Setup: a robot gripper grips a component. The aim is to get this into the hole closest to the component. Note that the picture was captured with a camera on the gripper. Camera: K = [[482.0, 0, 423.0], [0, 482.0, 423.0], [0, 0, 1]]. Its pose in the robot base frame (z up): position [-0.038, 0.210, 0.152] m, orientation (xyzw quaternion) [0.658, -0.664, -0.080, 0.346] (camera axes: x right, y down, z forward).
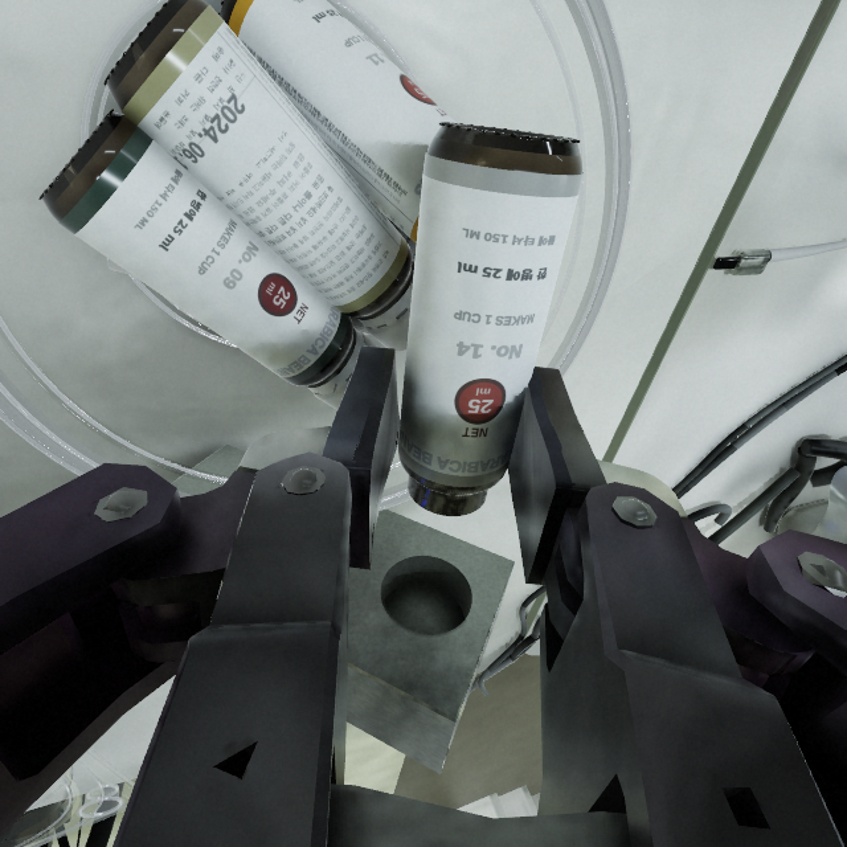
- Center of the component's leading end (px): (447, 487)
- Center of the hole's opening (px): (426, 592)
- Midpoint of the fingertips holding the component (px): (458, 400)
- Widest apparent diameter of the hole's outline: 92 px
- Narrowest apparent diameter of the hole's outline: 78 px
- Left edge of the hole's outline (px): (381, 583)
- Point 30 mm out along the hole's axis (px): (440, 514)
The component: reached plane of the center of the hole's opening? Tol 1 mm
No
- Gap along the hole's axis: 39 mm
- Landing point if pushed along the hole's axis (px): (428, 592)
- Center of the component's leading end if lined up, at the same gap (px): (444, 487)
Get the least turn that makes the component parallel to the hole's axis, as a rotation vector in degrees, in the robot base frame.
[0, -1, 0]
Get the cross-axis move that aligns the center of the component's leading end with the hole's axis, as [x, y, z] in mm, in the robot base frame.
[0.0, 0.4, -0.3]
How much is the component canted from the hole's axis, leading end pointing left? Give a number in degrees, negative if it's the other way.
0
